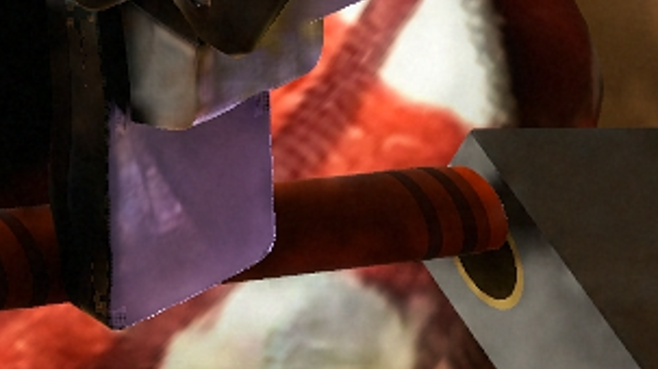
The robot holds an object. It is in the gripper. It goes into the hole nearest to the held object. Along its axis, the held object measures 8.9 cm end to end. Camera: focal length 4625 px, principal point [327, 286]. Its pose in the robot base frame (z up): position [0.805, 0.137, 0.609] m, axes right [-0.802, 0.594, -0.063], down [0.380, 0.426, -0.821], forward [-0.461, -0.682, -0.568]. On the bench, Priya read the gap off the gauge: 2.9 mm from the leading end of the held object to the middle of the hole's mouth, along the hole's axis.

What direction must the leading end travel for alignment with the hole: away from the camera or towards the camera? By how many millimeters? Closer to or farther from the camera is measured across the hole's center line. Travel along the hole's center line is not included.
2.8 mm away

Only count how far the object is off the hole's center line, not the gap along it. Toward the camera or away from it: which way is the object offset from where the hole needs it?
Toward

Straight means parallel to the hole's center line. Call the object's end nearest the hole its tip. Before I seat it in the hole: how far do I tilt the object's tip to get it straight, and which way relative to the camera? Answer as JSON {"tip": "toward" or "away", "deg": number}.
{"tip": "toward", "deg": 4}

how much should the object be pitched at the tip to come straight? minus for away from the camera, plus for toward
+4°

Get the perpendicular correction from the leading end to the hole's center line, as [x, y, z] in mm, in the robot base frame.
[2.1, -0.4, -5.1]

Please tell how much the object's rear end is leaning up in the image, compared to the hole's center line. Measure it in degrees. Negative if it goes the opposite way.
-3

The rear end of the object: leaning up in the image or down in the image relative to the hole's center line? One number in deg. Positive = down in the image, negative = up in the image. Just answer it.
+3

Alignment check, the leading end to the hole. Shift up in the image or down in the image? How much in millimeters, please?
4.8 mm down

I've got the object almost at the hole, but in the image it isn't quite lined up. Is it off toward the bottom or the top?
top

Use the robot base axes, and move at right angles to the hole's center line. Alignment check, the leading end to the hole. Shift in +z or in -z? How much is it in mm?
5.1 mm -z

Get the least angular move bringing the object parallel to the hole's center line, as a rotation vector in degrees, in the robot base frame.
[2, -1, -5]
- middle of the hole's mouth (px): [483, 251]
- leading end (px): [479, 207]
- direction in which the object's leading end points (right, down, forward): [0.72, -0.09, 0.69]
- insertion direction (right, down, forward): [0.77, -0.03, 0.64]
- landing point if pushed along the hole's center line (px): [499, 206]
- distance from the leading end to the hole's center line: 5.5 mm
